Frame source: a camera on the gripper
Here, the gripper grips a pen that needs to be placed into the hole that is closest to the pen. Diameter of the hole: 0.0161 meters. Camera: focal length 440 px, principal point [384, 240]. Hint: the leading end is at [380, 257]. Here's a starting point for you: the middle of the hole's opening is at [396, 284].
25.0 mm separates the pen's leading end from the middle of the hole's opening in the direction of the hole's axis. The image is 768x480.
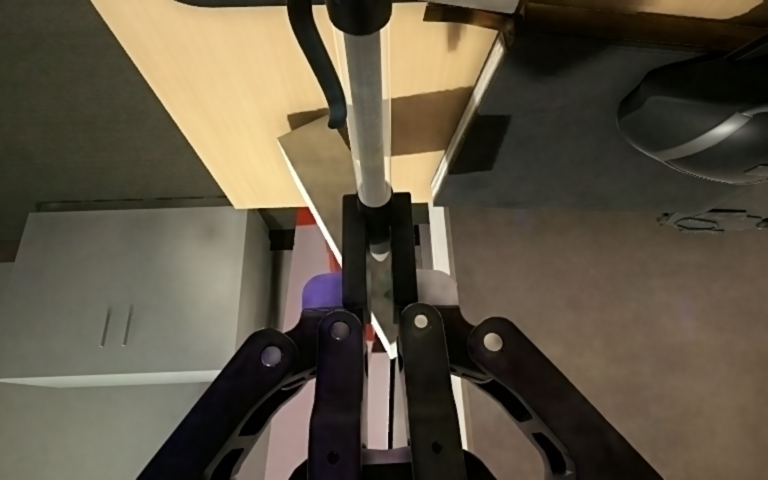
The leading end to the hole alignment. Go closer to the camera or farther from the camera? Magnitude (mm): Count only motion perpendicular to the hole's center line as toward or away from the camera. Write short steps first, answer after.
Leading end at [380, 257], hole at [396, 284]
Gap along the axis ≈ 25.0 mm
Pushed straight in, it lands at [382, 275]
Its miss has a component of 9.4 px farther from the camera
Scale that way ≈ 2.1 px/mm
Offset = 9.4 / 2.1 = 4.5 mm
=> 4.5 mm closer

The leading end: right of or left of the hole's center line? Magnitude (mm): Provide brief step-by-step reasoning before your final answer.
Leading end at [380, 257], hole at [396, 284]
Gap along the axis ≈ 25.0 mm
Pushed straight in, it lands at [382, 275]
Its miss has a component of 13.7 px left
Scale that way ≈ 2.18 px/mm
Offset = 13.7 / 2.18 = 6.3 mm
=> 6.3 mm left

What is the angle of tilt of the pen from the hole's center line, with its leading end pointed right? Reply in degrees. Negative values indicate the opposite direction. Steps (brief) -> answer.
Leading end at [380, 257]
50 mm back along its center line: [375, 200]
If it were straight, that would be at [374, 200]
The difference has a component of 0.7 px right
At about 3.31 px/mm, that's 0.7 / 3.31 = 0.2 mm
Its rear end leans asin(0.2 / 50) = 0° that way
=> 0

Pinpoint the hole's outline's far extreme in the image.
[395, 267]

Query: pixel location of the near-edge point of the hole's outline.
[397, 301]

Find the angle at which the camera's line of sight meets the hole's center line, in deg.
16
